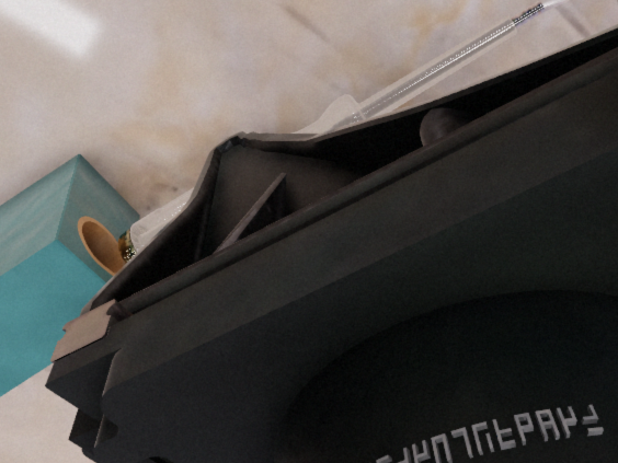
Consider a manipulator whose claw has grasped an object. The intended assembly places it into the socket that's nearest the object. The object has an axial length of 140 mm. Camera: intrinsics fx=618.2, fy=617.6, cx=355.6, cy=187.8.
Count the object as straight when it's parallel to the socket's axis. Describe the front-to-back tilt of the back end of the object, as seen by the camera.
Leaning toward the camera
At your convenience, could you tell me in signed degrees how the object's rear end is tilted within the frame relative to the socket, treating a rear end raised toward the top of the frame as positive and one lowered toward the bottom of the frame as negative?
-2°
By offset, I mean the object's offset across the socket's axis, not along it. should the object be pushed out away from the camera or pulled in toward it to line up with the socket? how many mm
pulled in toward the camera, 5 mm
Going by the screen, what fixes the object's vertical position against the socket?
Bring it higher
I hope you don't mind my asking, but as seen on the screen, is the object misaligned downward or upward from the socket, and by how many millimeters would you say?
Downward, 6 mm
